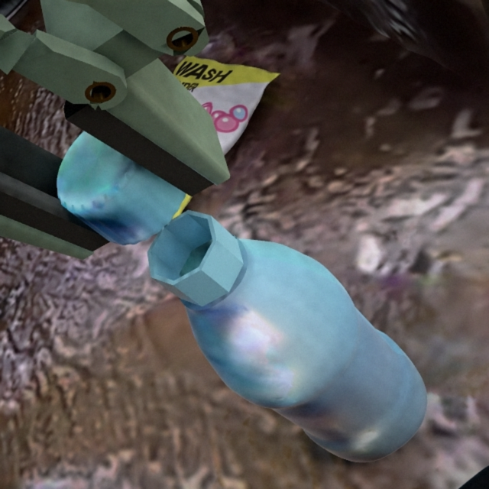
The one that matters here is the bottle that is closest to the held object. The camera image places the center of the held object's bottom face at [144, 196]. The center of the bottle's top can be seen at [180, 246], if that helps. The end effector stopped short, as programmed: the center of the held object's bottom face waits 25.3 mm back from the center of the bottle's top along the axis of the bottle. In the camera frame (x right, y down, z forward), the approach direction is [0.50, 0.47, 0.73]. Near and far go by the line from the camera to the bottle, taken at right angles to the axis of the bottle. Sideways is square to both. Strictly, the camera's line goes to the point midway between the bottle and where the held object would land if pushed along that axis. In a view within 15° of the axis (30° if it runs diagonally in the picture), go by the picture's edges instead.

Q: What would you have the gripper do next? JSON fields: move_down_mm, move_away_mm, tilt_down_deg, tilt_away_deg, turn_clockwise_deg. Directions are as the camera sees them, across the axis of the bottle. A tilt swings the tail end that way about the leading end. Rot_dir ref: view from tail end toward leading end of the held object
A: {"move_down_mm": 4.5, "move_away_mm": 2.6, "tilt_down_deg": -1, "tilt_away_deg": -1, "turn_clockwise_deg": 0}
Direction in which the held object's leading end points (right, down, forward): [0.52, 0.46, 0.72]
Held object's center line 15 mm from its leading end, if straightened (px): [110, 167]
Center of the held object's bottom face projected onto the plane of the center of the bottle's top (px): [194, 239]
